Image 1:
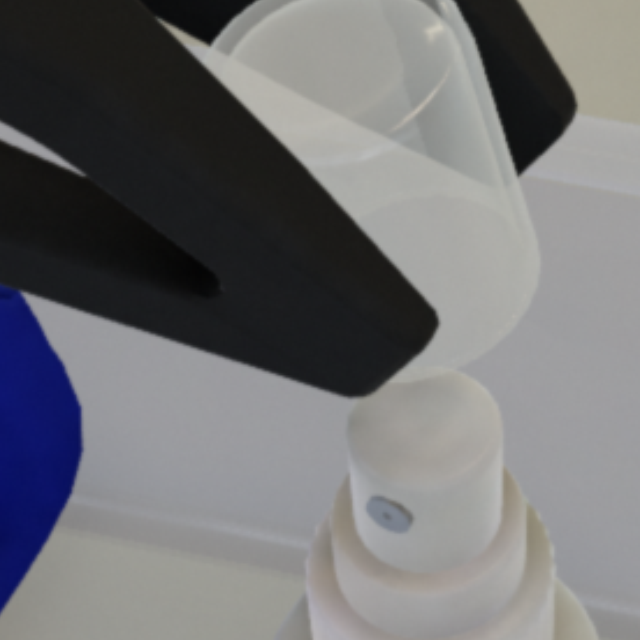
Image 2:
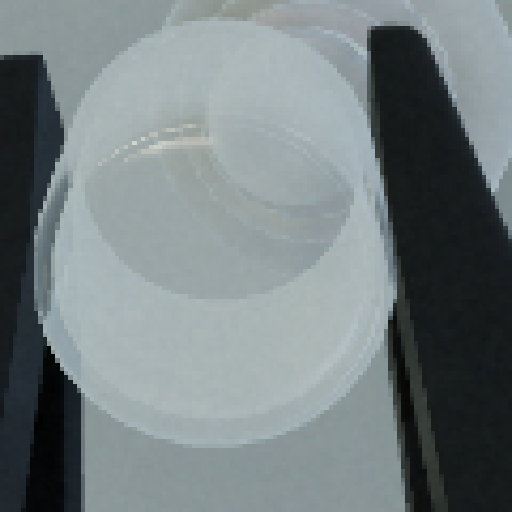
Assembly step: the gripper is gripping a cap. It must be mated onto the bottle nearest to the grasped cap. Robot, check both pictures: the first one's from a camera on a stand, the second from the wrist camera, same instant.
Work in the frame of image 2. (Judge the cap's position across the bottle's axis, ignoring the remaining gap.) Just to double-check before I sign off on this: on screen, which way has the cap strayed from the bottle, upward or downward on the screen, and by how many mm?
Downward, 3 mm
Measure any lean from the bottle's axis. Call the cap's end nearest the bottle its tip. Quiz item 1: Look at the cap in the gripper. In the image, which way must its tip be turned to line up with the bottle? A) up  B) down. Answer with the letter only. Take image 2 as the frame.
B
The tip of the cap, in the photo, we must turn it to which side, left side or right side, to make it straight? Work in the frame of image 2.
right
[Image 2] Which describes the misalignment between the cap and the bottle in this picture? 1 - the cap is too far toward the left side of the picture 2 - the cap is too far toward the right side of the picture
1
